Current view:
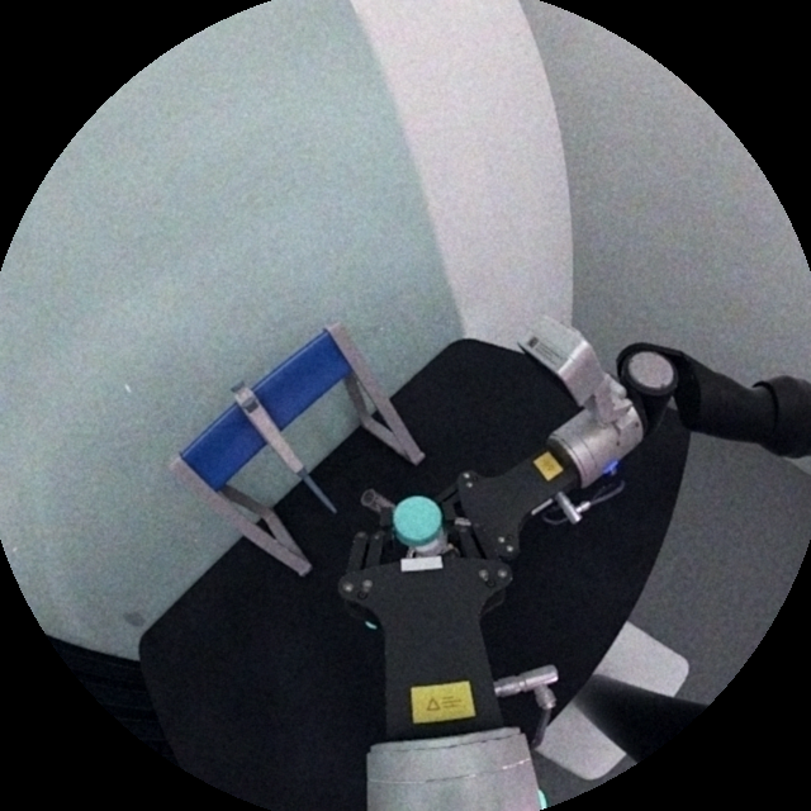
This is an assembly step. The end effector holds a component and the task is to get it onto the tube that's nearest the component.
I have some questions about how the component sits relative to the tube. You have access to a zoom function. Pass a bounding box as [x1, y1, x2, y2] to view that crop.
[360, 450, 490, 580]
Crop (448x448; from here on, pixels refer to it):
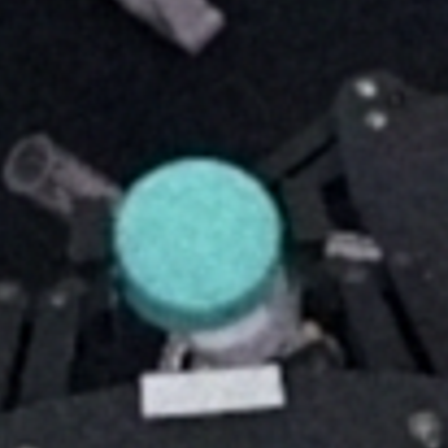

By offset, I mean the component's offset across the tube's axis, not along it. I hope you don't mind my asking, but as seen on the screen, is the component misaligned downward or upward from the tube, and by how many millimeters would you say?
Downward, 1.8 mm

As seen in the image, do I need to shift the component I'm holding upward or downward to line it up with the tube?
upward

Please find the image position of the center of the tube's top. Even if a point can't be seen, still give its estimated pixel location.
[218, 295]

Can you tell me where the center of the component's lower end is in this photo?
[196, 256]

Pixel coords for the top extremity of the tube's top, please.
[216, 240]

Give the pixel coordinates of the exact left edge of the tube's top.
[160, 301]

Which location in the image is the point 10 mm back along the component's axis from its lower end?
[197, 239]

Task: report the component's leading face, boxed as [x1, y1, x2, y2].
[114, 182, 279, 334]

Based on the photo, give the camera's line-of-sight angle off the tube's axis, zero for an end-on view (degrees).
22.6

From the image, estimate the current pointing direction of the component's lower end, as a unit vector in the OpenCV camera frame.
[0.03, 0.69, 0.73]

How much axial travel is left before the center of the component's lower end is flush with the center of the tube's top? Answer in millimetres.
Hard to tell at this size: probably 15 to 40 mm. A closer look would help.

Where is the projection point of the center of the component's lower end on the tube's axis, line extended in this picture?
[185, 249]

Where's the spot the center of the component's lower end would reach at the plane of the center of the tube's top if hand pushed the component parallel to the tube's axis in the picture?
[229, 301]
